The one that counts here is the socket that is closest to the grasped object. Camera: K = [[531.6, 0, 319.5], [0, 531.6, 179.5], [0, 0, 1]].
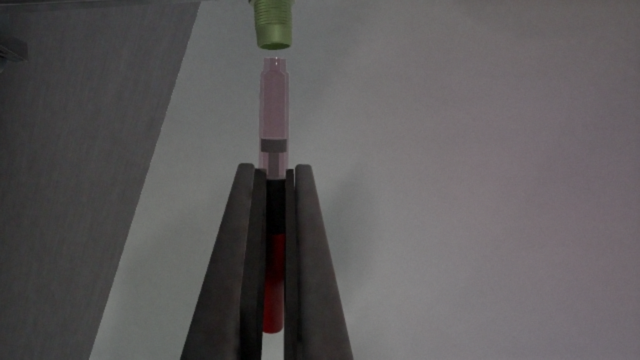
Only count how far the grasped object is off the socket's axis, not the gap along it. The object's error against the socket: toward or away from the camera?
Away

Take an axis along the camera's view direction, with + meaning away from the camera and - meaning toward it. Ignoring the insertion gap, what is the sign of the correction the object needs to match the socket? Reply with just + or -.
-

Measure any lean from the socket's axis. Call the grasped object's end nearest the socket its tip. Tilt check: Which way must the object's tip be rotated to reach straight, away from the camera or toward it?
The tip must be rotated 8° away from the camera.

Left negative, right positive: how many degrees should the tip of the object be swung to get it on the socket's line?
-4°

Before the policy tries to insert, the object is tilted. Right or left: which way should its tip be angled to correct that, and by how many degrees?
Left, 4 degrees
